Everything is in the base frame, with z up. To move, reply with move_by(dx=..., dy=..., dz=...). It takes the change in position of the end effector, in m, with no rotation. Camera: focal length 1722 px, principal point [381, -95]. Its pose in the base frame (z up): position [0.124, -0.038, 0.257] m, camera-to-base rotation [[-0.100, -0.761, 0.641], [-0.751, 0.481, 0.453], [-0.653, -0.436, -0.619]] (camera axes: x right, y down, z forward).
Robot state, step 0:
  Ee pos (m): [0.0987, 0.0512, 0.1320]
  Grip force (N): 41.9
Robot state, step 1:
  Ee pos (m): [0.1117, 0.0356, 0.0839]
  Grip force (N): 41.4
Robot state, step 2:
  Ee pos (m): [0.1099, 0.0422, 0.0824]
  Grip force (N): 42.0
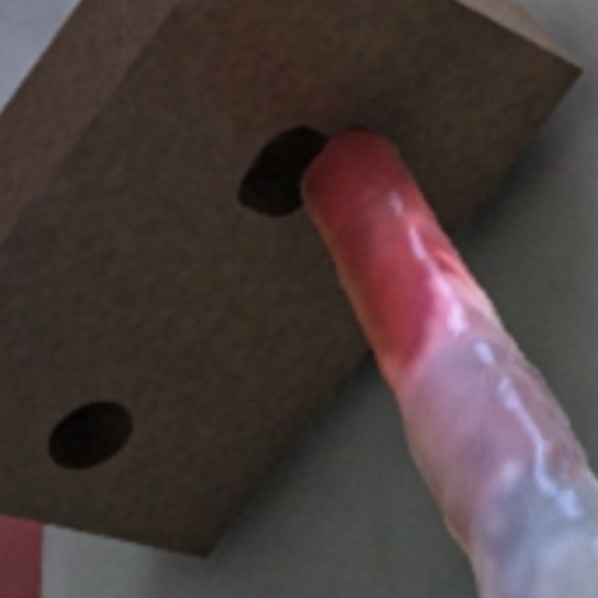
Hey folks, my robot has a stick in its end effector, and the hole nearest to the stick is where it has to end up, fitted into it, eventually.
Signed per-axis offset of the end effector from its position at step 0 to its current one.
[0.0112, -0.0090, -0.0496]
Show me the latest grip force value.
42.0 N
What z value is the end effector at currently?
0.0824 m
